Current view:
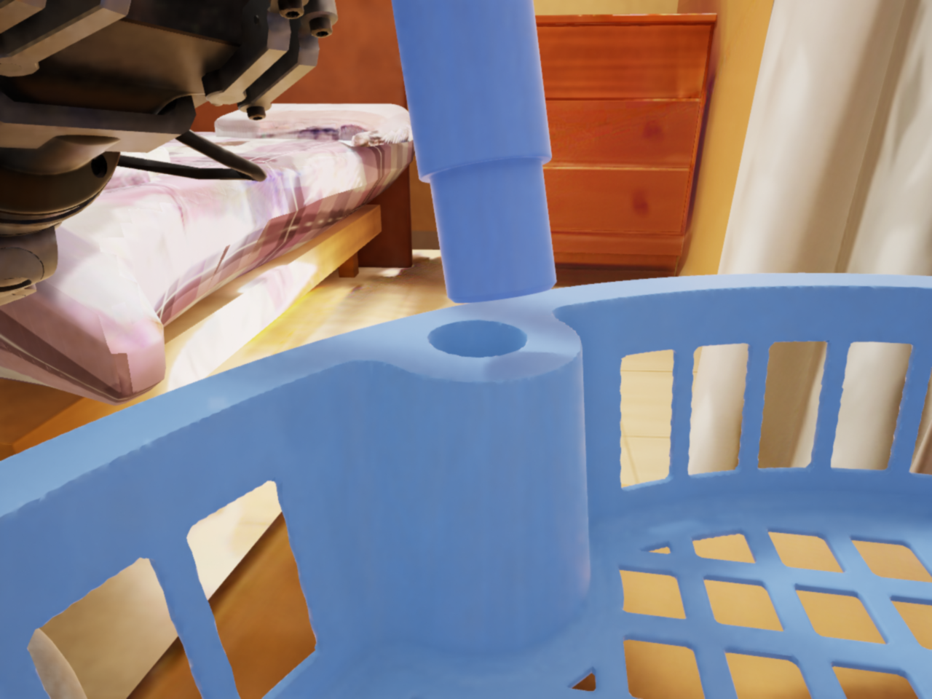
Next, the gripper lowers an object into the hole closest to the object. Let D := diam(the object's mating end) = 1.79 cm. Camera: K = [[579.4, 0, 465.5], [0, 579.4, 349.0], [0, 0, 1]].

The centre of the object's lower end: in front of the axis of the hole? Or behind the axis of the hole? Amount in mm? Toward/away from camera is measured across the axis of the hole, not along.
In front, 11.1 mm
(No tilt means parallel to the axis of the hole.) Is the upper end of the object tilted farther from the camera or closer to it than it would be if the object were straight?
farther
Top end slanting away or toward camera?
away
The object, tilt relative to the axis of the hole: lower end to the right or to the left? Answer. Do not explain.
Right
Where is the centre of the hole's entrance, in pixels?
[477, 337]
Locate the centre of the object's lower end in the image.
[502, 295]
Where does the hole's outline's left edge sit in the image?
[428, 336]
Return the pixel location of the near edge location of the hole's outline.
[476, 356]
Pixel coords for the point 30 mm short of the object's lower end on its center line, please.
[476, 105]
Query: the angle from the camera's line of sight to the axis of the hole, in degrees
68 degrees
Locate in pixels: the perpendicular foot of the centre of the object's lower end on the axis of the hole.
[478, 276]
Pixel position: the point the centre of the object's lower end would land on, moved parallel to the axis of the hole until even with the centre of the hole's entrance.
[500, 361]
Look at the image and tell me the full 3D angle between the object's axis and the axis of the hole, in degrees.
16 degrees
